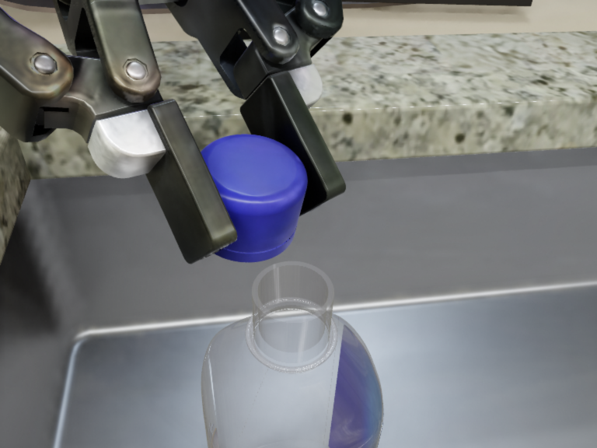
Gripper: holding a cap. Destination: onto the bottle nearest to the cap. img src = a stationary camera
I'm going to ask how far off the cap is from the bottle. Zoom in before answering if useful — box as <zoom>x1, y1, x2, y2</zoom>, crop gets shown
<zoom>70, 70, 390, 390</zoom>
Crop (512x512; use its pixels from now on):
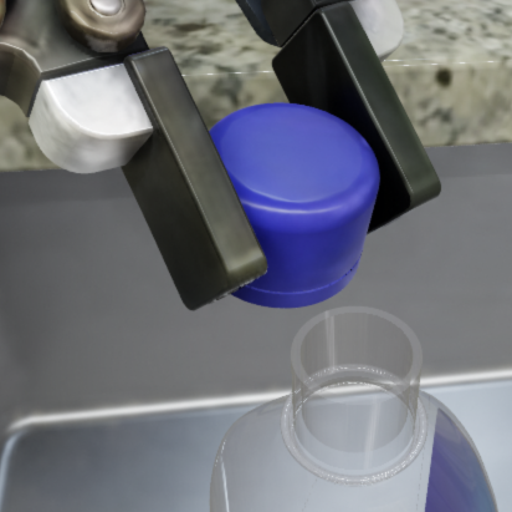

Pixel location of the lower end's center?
[278, 244]

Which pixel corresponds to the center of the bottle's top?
[356, 352]

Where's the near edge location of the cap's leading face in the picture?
[274, 309]

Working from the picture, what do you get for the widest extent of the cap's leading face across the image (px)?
167 px

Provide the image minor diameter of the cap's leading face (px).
120 px

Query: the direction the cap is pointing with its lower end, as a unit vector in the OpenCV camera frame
[-0.17, 0.68, 0.71]

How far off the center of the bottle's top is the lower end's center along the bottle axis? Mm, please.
21.2 mm

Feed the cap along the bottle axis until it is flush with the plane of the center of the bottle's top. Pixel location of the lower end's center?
[281, 326]

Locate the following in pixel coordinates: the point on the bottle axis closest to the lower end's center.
[360, 271]

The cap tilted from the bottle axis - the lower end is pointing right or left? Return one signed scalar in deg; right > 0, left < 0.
-7

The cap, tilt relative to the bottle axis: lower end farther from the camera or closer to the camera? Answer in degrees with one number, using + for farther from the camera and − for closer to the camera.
5

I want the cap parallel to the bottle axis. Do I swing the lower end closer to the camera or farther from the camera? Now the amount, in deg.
closer, 5 deg

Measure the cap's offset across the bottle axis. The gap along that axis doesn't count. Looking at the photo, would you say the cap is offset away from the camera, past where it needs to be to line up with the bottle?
Yes
